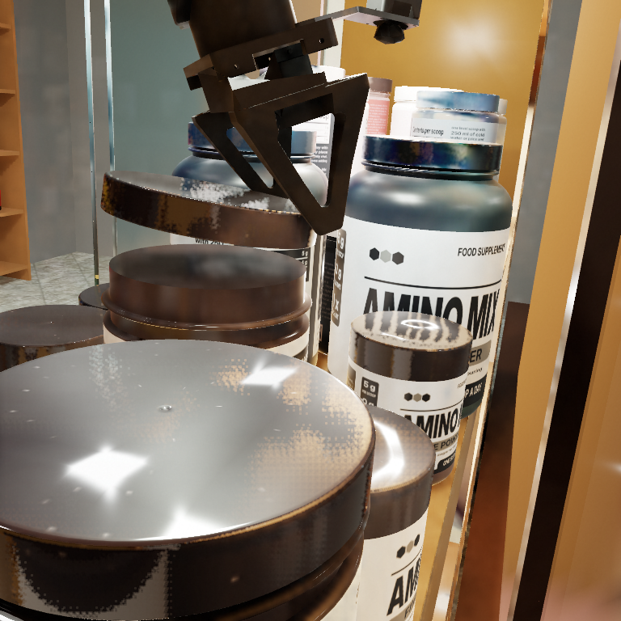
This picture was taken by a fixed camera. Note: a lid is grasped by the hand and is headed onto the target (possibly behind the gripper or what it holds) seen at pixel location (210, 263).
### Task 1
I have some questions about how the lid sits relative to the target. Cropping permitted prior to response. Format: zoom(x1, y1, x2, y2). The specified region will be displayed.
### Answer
zoom(30, 60, 380, 410)
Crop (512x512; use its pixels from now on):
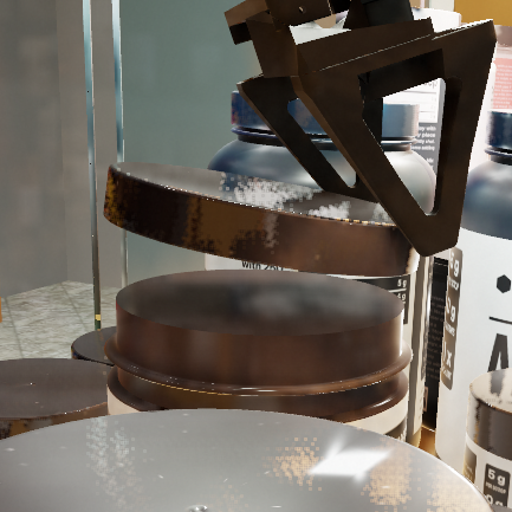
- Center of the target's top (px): [263, 297]
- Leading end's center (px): [265, 239]
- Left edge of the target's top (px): [116, 293]
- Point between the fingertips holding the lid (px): [396, 232]
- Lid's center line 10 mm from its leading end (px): [268, 214]
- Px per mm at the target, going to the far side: 0.6
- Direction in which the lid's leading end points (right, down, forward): [-0.19, 0.95, 0.24]
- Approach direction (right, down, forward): [-0.06, 0.95, 0.29]
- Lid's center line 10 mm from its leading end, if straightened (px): [265, 214]
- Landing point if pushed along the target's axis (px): [263, 297]

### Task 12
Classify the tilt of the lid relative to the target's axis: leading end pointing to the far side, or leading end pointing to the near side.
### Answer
Near side

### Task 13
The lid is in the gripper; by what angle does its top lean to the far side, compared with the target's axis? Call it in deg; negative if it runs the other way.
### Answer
1.9

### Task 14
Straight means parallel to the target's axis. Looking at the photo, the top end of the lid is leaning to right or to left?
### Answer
right
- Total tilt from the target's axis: 7.9 degrees
